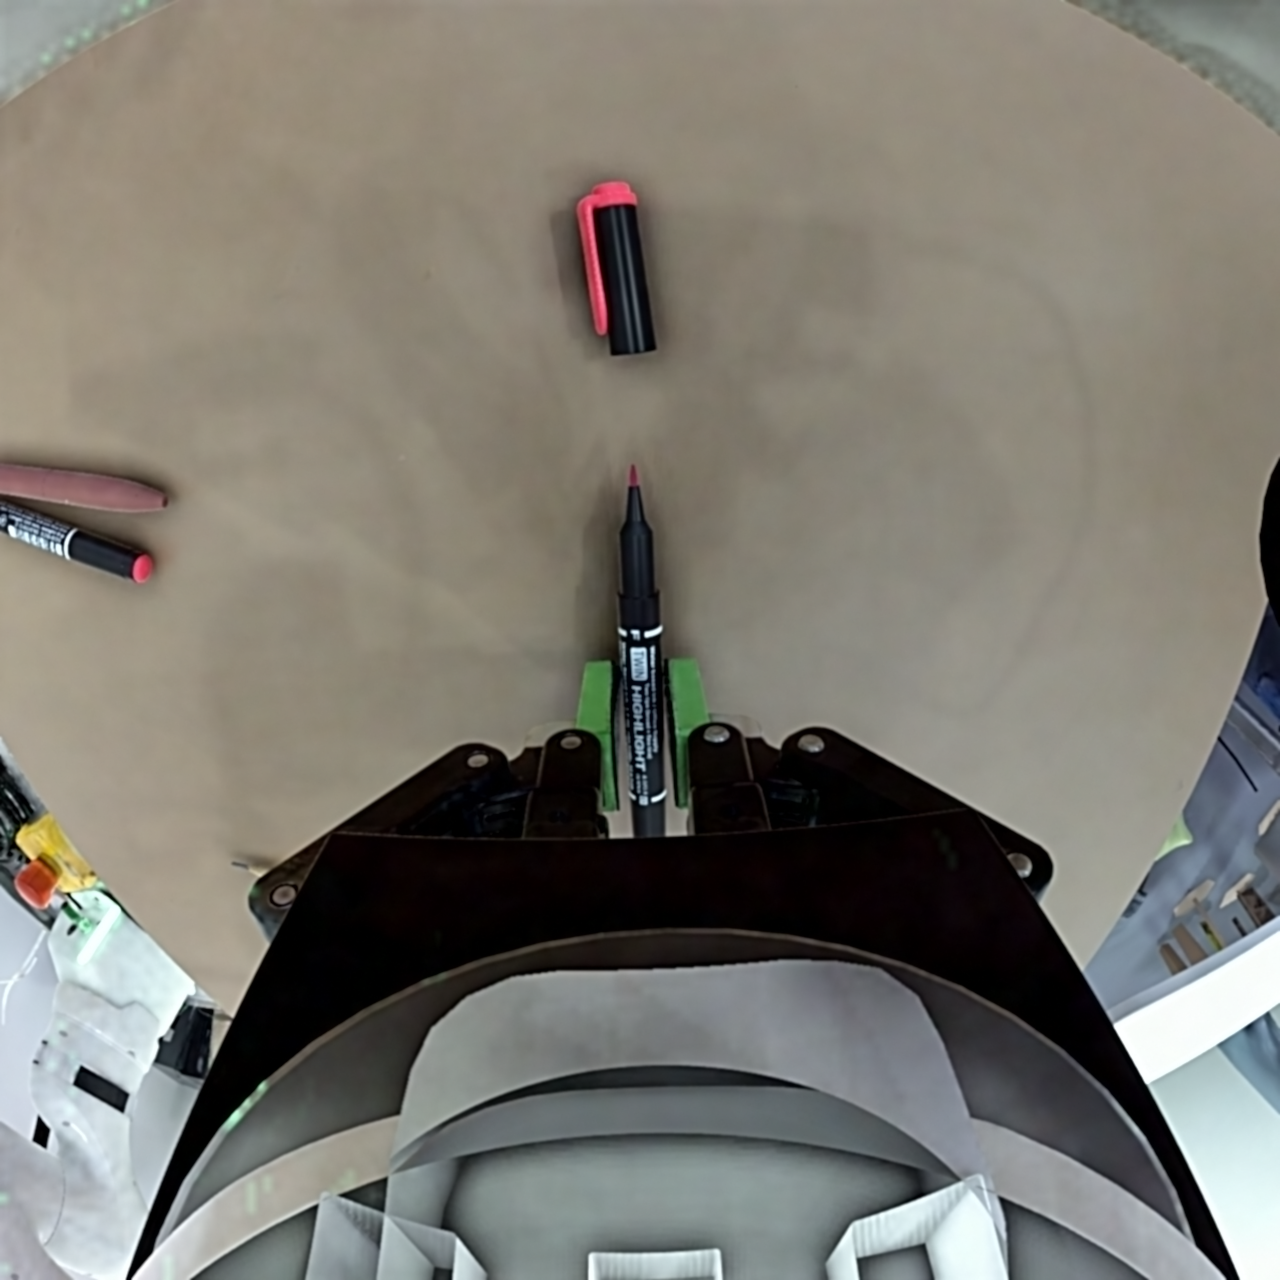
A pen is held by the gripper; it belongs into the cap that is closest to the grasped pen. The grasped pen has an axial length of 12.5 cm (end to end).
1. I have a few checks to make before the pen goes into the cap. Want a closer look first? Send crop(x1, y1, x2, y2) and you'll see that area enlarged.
crop(480, 280, 810, 610)
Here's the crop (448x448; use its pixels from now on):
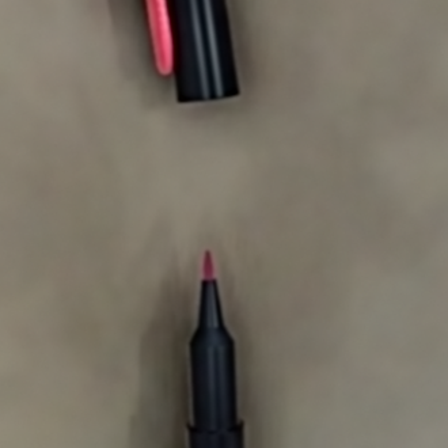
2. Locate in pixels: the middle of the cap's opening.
(208, 98)
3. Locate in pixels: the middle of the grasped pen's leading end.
(207, 250)
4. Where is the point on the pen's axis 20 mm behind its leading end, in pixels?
(212, 361)
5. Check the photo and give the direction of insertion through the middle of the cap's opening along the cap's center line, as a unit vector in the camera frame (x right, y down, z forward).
[-0.13, -0.86, -0.50]
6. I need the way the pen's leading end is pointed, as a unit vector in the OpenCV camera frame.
[-0.04, -0.92, -0.38]
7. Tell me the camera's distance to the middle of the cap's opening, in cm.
14.6 cm
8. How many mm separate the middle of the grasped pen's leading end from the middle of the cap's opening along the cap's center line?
25.9 mm
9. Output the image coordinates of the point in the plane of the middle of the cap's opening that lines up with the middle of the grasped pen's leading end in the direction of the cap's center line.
(186, 102)
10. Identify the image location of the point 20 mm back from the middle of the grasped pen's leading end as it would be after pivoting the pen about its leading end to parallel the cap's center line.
(222, 356)
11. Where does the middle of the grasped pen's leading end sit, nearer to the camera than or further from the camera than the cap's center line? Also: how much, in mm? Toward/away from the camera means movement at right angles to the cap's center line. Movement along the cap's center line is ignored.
Unclear from this view: somewhere between 7.0 mm nearer and 9.0 mm further. A closer look or another angle would help.
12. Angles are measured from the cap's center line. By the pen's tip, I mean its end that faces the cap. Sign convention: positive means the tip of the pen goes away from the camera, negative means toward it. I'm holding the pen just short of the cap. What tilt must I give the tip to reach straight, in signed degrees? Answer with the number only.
-7
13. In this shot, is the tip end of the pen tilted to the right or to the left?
It's tilted to the right.
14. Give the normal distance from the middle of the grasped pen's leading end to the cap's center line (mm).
4.2
